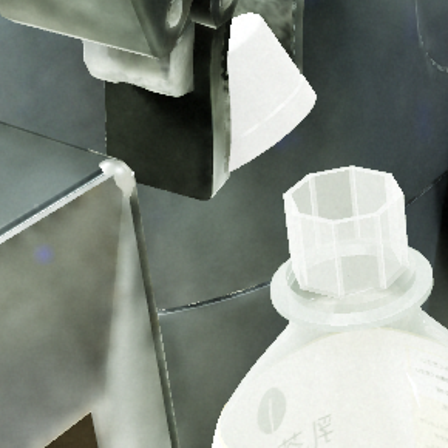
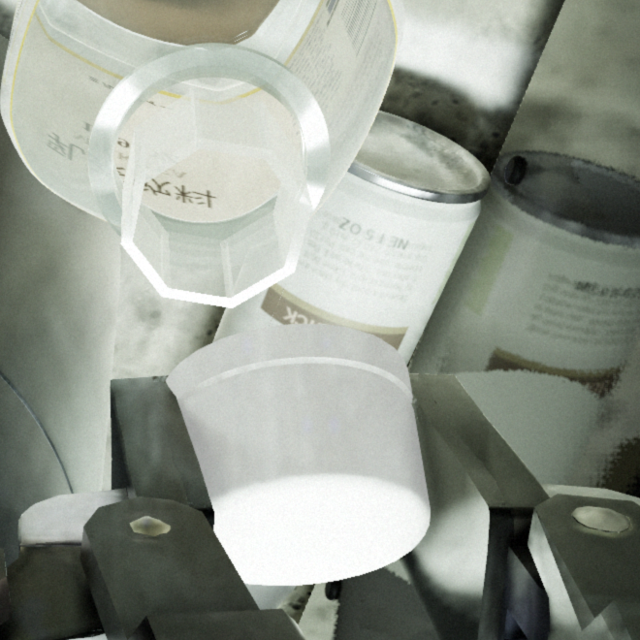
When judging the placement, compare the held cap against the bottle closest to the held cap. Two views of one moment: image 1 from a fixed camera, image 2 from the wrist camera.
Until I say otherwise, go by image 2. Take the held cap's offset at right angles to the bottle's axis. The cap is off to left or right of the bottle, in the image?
Right
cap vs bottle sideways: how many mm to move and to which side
5 mm, left
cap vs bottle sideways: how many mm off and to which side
5 mm, right
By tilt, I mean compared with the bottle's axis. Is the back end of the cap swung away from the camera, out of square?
Yes
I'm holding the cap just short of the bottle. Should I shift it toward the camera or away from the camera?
I should shift it toward the camera.
